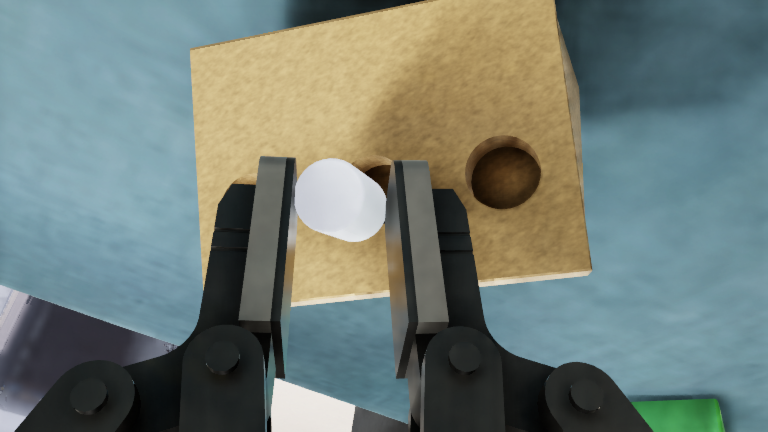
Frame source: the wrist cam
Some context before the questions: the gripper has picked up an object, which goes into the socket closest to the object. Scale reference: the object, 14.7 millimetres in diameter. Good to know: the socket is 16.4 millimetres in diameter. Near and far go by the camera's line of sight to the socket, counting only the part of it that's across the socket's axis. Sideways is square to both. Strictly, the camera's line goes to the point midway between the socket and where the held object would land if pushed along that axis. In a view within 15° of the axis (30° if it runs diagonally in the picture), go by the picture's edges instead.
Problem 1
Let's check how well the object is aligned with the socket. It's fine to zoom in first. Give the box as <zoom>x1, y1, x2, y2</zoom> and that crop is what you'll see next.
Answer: <zoom>260, 130, 460, 330</zoom>
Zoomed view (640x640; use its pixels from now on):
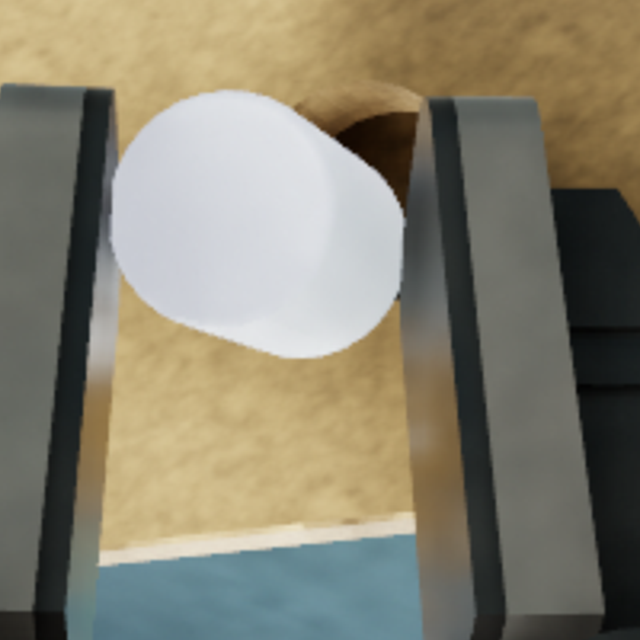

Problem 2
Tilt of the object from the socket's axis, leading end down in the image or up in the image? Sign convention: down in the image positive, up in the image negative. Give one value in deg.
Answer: +1

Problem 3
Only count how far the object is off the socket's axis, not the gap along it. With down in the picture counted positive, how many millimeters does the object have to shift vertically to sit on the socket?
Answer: -5 mm

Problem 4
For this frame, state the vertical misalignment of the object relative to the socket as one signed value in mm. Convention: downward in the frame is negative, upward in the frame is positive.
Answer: -5 mm

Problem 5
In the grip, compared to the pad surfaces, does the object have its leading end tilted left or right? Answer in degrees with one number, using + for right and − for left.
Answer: +19

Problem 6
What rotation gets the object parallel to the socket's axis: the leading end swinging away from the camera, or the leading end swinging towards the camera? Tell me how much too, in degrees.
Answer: 0 degrees
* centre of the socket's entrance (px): [358, 193]
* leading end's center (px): [305, 252]
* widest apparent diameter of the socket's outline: 231 px
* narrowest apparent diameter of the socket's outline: 218 px
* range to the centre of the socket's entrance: 16.0 cm
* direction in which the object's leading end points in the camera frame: [0.24, 0.13, 0.96]
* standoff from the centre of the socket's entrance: 7 mm
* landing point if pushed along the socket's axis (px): [333, 265]
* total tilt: 1 degree
